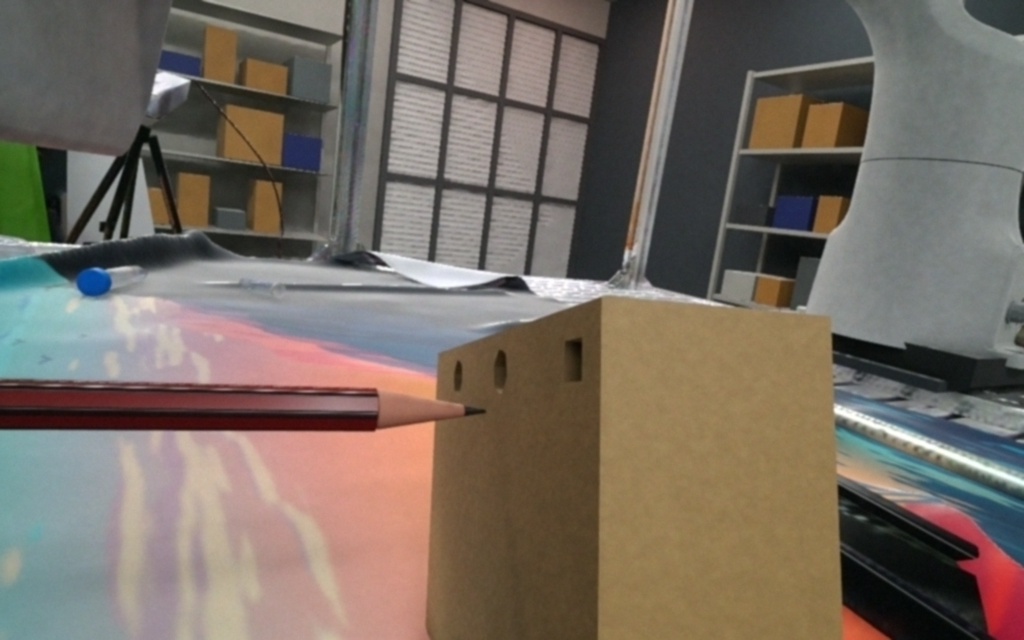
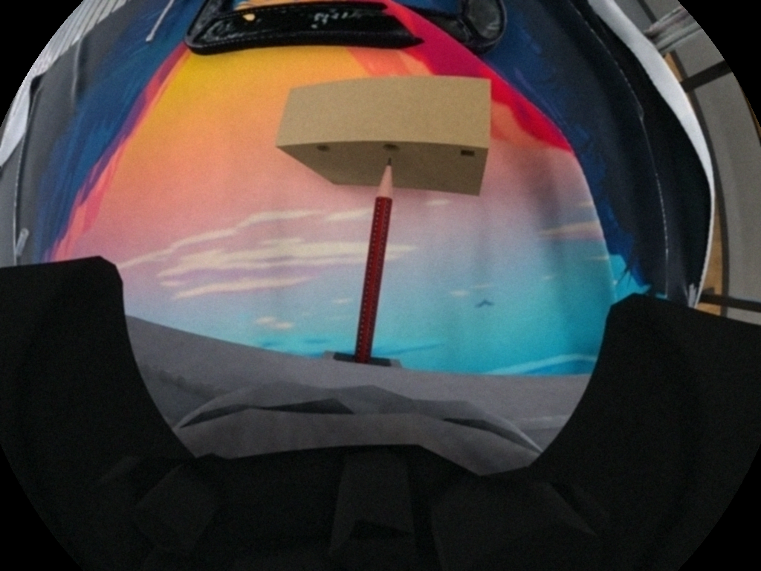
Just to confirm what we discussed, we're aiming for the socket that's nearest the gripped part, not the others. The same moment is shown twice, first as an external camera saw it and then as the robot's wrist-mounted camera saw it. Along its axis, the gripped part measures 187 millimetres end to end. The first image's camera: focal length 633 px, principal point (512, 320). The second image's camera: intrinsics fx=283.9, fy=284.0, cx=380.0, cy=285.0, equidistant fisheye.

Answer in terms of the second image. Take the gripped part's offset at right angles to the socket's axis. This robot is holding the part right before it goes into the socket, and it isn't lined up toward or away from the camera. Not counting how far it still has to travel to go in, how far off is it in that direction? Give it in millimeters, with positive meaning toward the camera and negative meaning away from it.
-7.3 mm
